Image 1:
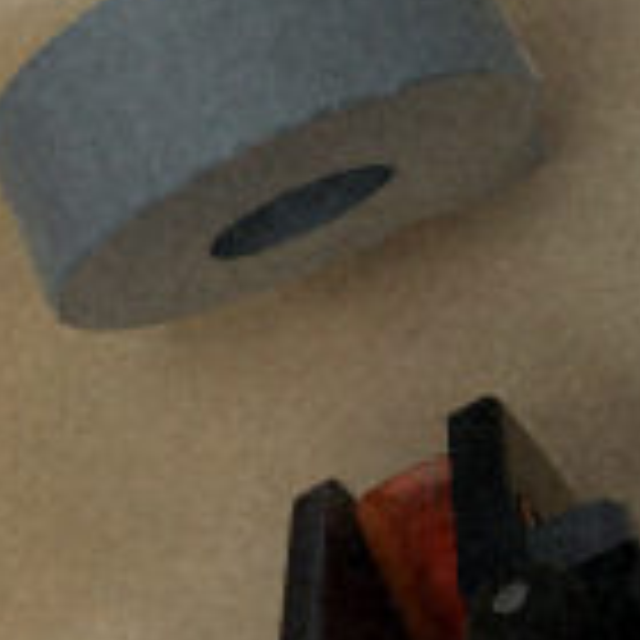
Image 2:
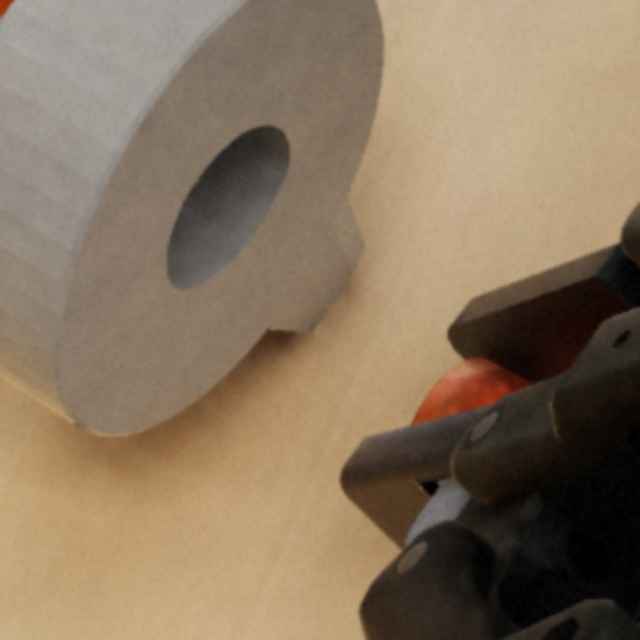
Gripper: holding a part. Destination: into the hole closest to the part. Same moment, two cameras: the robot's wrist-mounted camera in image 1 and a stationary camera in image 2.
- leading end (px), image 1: [424, 474]
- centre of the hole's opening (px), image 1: [303, 211]
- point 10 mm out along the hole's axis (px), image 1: [338, 285]
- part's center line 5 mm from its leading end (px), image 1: [441, 510]
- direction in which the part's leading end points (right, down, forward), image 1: [-0.40, -0.90, 0.18]
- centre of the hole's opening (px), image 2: [229, 206]
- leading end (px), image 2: [445, 424]
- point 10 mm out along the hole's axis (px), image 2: [296, 244]
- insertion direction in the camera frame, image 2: [-0.75, -0.44, 0.50]
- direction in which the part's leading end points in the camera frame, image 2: [-0.73, -0.37, 0.57]
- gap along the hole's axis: 33.5 mm
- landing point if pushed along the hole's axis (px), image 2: [220, 290]
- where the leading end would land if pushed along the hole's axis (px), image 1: [314, 237]
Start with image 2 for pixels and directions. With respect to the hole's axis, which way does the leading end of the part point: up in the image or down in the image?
down
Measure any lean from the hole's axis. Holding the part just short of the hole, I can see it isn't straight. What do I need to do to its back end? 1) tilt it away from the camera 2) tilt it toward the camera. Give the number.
1
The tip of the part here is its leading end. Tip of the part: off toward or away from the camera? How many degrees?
Away, 5°
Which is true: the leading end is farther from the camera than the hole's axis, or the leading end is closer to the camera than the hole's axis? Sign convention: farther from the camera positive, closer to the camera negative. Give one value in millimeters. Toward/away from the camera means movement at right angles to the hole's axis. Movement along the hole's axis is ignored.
10.4
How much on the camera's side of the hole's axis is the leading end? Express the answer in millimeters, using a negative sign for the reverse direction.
-10.4
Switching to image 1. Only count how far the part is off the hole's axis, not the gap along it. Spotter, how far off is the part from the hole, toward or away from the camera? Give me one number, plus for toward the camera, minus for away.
-14.1 mm
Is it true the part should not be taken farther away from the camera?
Yes
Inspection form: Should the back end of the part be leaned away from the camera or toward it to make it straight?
The back end should be leaned 6° away from the camera.
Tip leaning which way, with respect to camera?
Away from the camera.
